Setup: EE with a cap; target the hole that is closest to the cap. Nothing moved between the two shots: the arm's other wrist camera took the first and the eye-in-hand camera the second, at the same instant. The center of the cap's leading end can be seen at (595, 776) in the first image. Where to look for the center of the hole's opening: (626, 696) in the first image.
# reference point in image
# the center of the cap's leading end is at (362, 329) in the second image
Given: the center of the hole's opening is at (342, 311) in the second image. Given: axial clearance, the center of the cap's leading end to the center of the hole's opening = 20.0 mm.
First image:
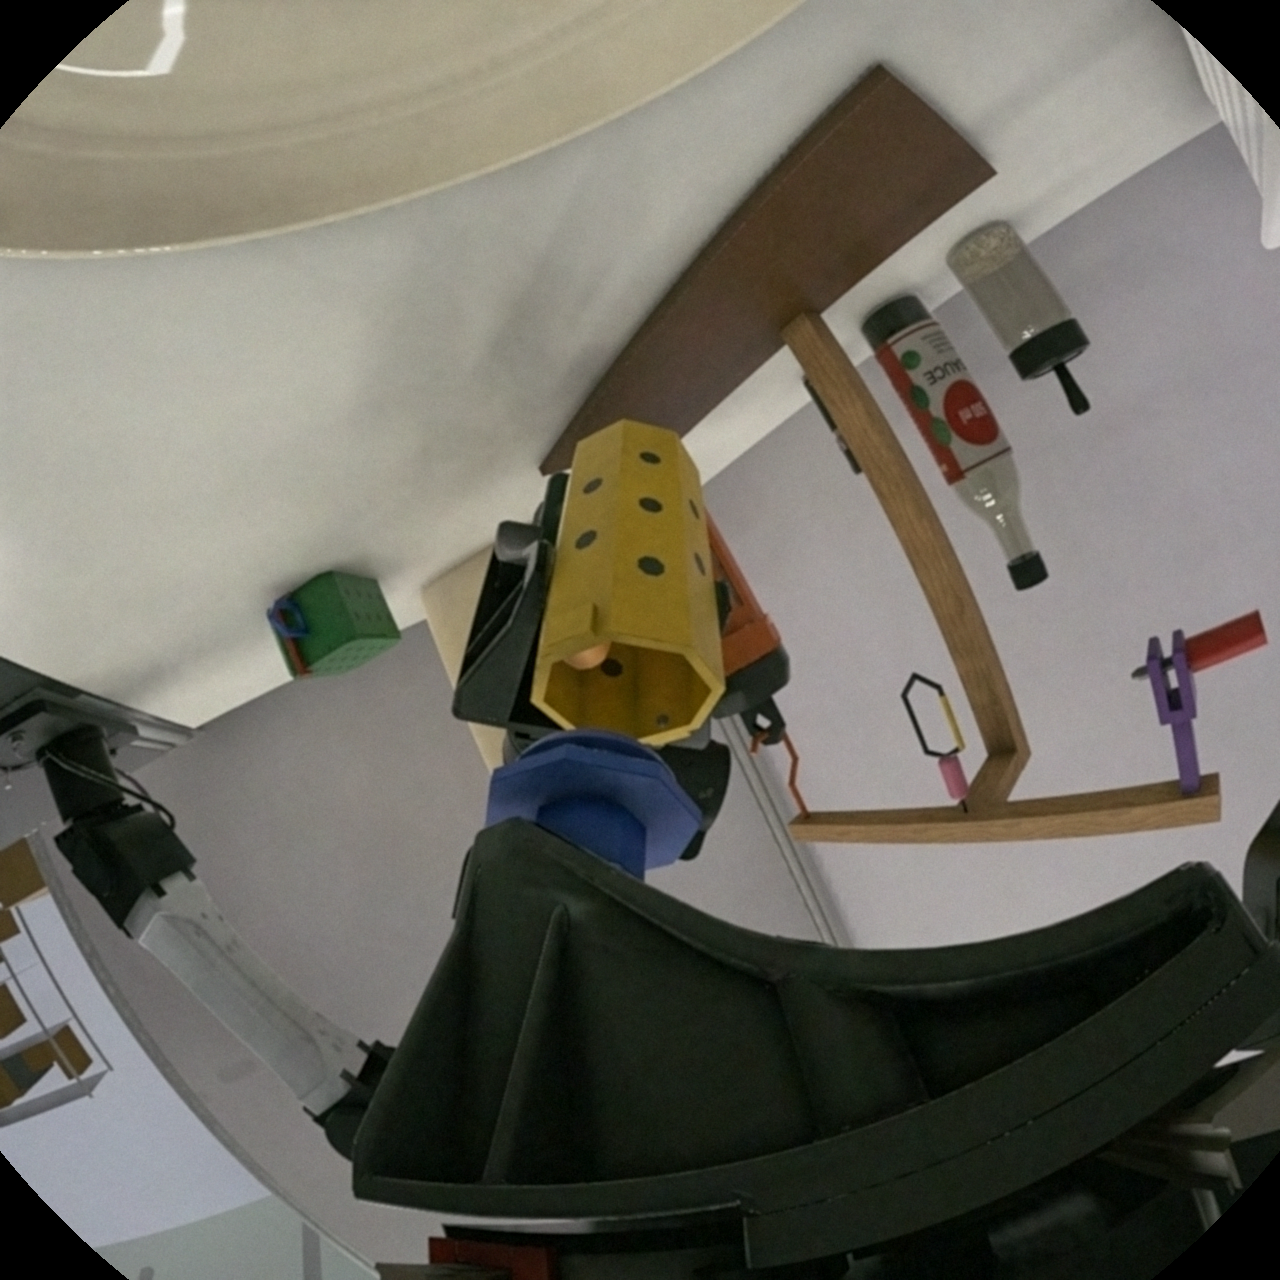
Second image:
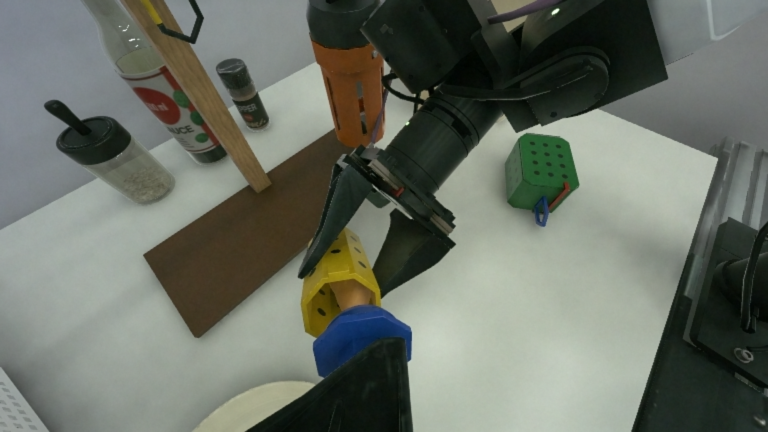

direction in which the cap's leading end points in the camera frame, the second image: [-0.17, -0.43, 0.89]
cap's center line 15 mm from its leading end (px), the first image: (588, 828)
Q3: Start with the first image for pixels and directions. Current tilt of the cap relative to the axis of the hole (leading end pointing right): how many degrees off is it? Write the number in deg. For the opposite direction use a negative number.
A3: 3
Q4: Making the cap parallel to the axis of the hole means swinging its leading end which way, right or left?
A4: left
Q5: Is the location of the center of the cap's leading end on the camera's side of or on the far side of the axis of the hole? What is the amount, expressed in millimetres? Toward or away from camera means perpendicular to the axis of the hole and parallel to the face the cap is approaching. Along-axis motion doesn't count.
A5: far side, 5.4 mm
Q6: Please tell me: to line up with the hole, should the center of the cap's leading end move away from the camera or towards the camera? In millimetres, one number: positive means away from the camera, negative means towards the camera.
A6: -5.4
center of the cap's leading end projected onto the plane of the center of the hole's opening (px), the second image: (357, 307)
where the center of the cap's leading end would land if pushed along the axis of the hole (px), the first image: (599, 706)
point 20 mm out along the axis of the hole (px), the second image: (345, 333)
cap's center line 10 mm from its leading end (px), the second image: (363, 345)
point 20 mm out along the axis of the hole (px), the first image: (624, 767)
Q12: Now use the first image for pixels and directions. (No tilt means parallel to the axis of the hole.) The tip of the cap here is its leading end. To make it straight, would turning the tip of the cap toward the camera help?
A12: Yes
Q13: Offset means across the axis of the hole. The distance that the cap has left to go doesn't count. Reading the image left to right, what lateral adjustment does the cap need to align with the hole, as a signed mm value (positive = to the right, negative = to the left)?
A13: +6.7 mm
